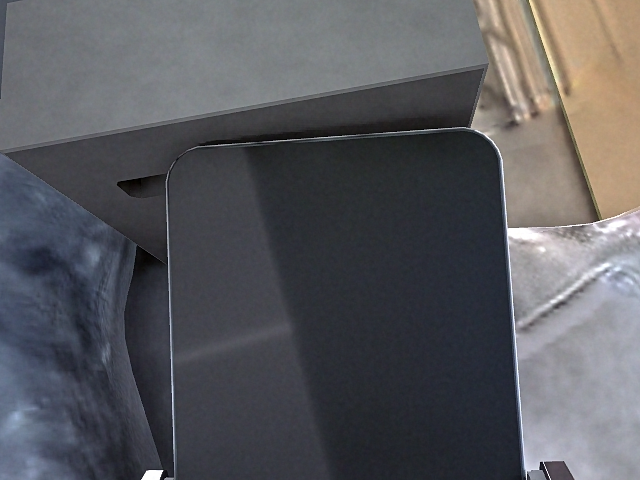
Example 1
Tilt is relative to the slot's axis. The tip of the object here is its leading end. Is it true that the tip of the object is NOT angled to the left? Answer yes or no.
yes
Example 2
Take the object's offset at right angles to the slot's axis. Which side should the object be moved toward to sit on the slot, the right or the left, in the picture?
left
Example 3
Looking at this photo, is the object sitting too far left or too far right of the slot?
It's sitting too far right.
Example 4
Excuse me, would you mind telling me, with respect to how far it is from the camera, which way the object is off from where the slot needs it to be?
Too near the camera
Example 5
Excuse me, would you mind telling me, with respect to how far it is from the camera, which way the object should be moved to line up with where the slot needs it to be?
Farther from the camera
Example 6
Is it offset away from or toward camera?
Toward
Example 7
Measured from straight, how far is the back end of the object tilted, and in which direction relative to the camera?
14°, away from the camera
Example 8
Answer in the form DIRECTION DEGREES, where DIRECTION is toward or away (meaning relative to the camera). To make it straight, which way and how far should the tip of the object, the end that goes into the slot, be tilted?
away 14
